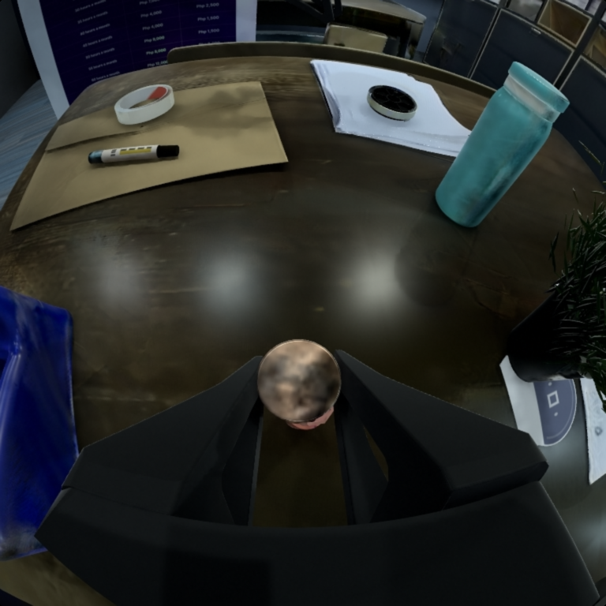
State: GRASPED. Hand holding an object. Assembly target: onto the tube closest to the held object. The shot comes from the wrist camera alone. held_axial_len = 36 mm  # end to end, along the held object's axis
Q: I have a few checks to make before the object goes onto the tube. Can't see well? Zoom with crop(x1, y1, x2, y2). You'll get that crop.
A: crop(210, 340, 350, 480)
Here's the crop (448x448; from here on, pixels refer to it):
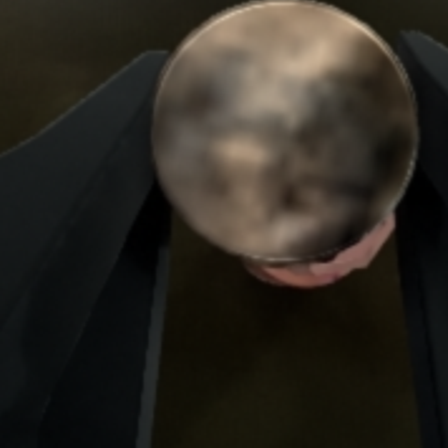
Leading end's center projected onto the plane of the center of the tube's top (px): (267, 187)
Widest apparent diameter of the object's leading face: 198 px
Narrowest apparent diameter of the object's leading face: 193 px
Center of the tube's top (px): (331, 210)
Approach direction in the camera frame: [-0.11, 0.40, 0.91]
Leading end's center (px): (282, 170)
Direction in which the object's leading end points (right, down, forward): [-0.02, 0.41, 0.91]
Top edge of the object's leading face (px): (282, 74)

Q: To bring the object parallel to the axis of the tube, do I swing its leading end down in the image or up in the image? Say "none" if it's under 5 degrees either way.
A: none

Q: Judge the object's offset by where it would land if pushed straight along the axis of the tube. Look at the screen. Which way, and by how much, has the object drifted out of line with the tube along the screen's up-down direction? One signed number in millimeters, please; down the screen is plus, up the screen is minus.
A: -3.5 mm

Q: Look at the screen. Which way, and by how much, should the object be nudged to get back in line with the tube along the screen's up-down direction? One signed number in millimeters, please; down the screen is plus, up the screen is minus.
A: +3.5 mm

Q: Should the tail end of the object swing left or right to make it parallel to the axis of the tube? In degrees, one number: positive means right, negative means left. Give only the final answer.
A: 5
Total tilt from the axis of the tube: 5 degrees
